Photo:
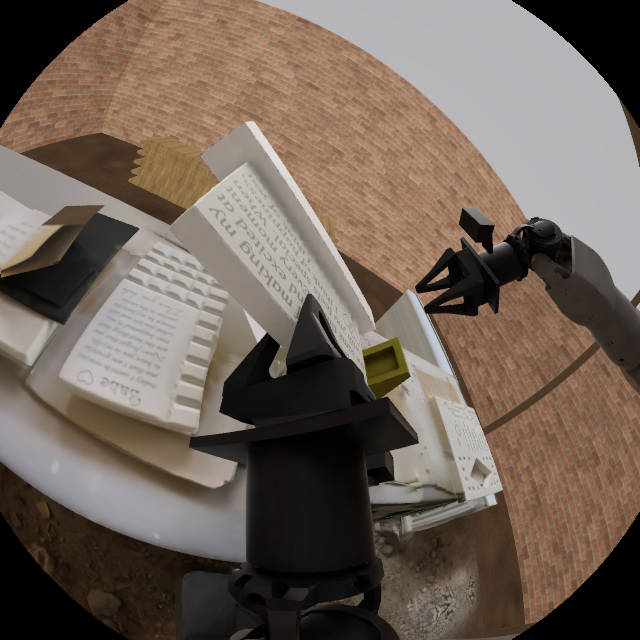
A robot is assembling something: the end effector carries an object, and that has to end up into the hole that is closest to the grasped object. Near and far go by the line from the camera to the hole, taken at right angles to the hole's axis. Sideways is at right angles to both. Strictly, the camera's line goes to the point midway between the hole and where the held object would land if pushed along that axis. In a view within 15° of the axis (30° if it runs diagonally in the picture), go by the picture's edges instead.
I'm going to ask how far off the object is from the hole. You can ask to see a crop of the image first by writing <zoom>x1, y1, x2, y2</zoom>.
<zoom>270, 220, 460, 410</zoom>
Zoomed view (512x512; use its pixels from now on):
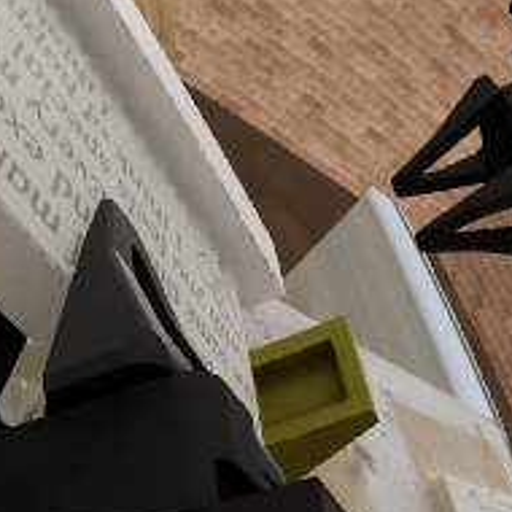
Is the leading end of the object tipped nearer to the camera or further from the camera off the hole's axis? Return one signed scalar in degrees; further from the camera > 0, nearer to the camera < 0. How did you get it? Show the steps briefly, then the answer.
If it were straight, the object would be seen about 42° from end-on
It's seen about 46° from end-on
Its back end leans 46 - 42 = 4° further from the camera, so its leading end points nearer to the camera
Answer: -4
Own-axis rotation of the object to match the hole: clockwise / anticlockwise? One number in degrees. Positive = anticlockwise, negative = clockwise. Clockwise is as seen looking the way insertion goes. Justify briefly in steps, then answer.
Across its leading end, its midline runs from (190, 303) to (279, 268)
Matched to the hole, that would run from (190, 303) to (279, 268)
So it's rolled about 0°
Answer: 0
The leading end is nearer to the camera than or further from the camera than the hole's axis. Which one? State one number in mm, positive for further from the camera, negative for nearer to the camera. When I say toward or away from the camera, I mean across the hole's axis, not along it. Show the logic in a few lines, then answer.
Leading end at (234, 286), hole at (296, 384)
Gap along the axis ≈ 84.3 mm
Pushed straight in, it lands at (292, 366)
Its miss has a component of 16.1 px further from the camera
Scale that way ≈ 1.47 px/mm
Offset = 16.1 / 1.47 = 11.0 mm
Answer: 11.0
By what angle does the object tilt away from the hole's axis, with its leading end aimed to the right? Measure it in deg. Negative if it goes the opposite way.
-2
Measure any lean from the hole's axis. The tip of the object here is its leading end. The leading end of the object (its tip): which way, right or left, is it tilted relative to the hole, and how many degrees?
Left, 2°
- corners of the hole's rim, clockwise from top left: (247, 369), (331, 338), (348, 399), (259, 430)
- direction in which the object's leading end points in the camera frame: [0.48, 0.62, 0.62]
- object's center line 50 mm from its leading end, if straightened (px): (188, 222)
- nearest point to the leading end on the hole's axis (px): (238, 305)
